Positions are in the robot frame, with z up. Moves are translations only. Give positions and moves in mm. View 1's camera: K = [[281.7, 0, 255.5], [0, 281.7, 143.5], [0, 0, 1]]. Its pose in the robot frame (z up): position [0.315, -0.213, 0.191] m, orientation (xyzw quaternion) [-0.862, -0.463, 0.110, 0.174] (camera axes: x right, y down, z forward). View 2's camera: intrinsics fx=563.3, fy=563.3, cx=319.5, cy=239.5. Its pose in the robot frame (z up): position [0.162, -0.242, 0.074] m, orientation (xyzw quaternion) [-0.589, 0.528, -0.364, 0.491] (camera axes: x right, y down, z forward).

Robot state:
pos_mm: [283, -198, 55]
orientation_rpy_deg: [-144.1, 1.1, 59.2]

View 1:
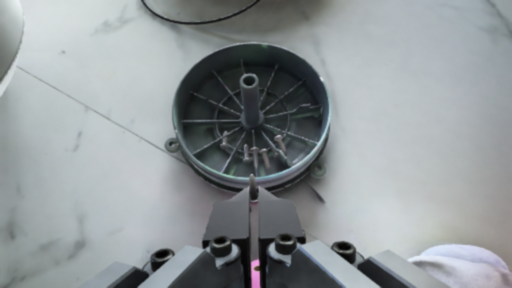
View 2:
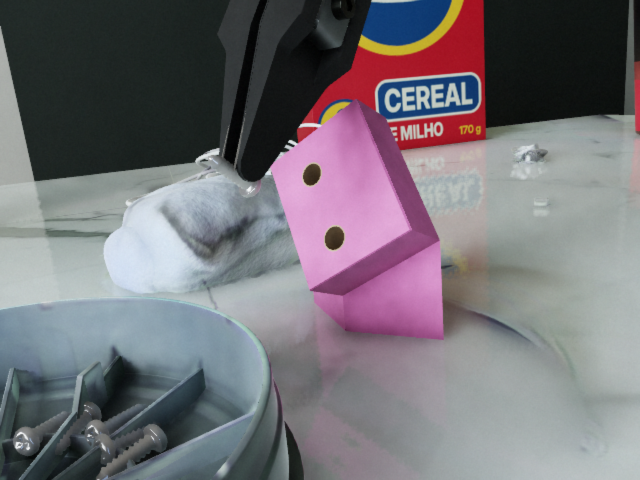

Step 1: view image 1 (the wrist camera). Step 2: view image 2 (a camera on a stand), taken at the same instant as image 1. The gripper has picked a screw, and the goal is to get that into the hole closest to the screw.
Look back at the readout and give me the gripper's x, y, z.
[283, -198, 55]

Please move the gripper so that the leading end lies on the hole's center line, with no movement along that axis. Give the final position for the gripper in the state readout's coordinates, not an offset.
[281, -197, 49]
